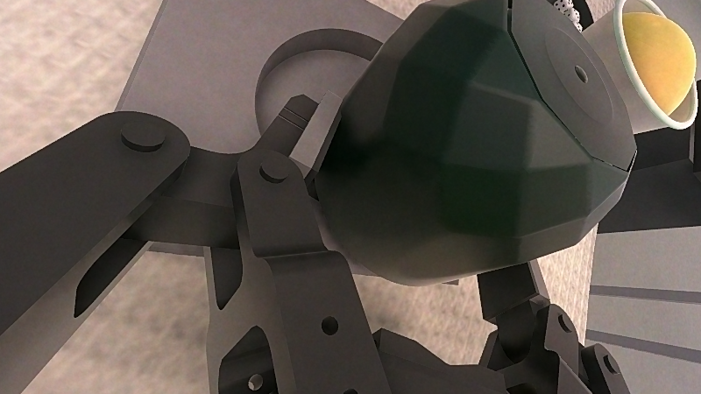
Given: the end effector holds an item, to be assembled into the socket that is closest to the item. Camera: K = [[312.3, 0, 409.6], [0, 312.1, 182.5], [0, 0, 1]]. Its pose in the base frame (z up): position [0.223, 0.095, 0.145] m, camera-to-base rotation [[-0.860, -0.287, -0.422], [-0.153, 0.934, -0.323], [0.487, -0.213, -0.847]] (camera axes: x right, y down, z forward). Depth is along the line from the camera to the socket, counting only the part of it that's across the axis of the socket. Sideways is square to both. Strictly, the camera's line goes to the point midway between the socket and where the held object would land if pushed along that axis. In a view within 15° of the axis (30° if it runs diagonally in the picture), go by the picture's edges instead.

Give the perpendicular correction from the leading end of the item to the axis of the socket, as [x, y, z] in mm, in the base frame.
[22.2, -23.5, 0.0]

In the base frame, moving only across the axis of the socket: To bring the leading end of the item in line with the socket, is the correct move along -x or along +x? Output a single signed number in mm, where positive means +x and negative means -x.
22.2

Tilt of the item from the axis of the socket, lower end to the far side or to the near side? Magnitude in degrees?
Near side, 10°
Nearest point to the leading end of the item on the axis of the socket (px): (371, 106)
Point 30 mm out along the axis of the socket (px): (395, 79)
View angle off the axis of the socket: 32°
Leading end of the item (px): (412, 182)
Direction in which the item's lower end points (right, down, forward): [-0.55, 0.36, 0.75]
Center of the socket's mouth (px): (362, 116)
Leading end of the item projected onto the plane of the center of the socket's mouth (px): (400, 187)

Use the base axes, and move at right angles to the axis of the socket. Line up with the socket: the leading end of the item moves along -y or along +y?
-y
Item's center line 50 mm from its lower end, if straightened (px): (513, 138)

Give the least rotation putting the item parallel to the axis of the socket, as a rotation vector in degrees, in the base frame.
[-10, 3, 0]

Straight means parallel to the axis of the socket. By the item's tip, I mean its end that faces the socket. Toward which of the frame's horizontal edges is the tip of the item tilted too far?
Toward the bottom edge

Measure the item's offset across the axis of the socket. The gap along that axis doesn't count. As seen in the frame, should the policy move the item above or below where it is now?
Above
